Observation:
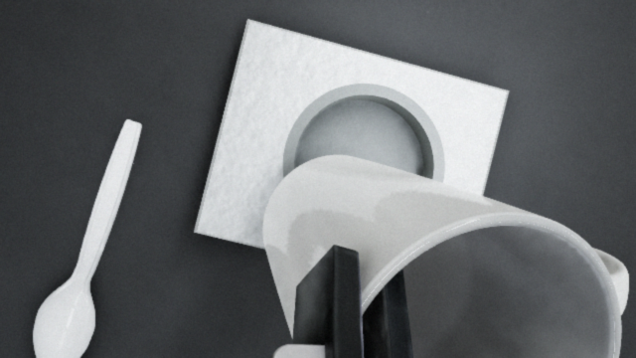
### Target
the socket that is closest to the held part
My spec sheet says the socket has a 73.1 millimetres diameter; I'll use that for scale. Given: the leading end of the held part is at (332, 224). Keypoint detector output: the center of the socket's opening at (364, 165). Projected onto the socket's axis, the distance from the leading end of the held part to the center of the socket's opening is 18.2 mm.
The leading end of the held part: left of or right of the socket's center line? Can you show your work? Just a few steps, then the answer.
Leading end at (332, 224), socket at (364, 165)
Gap along the axis ≈ 18.2 mm
Pushed straight in, it lands at (328, 221)
Its miss has a component of 35.8 px left
Scale that way ≈ 1.92 px/mm
Offset = 35.8 / 1.92 = 18.6 mm
So: left
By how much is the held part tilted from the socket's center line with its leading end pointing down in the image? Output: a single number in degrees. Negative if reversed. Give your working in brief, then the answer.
Leading end at (332, 224)
50 mm back along its center line: (370, 262)
If it were straight, that would be at (346, 238)
The difference has a component of 25.6 px down in the image
At about 2.57 px/mm, that's 25.6 / 2.57 = 10.0 mm
Its tail end leans asin(10.0 / 50) = 12° that way, so its leading end points up in the image
So: -12
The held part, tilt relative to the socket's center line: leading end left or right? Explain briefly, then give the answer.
Leading end at (332, 224)
50 mm back along its center line: (370, 262)
If it were straight, that would be at (346, 238)
The difference has a component of 24.8 px right
At about 2.55 px/mm, that's 24.8 / 2.55 = 9.7 mm
Its tail end leans asin(9.7 / 50) = 11° that way, so its leading end points left
So: left
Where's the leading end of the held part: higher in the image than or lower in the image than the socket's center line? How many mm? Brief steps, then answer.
Leading end at (332, 224), socket at (364, 165)
Gap along the axis ≈ 18.2 mm
Pushed straight in, it lands at (328, 221)
Its miss has a component of 55.1 px down in the image
Scale that way ≈ 1.94 px/mm
Offset = 55.1 / 1.94 = 28.4 mm
So: 28.4 mm lower
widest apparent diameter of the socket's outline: 141 px
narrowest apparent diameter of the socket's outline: 139 px
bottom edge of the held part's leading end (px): (328, 291)
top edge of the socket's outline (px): (364, 94)
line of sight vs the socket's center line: 10 deg
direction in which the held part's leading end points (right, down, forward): [-0.27, -0.21, 0.94]
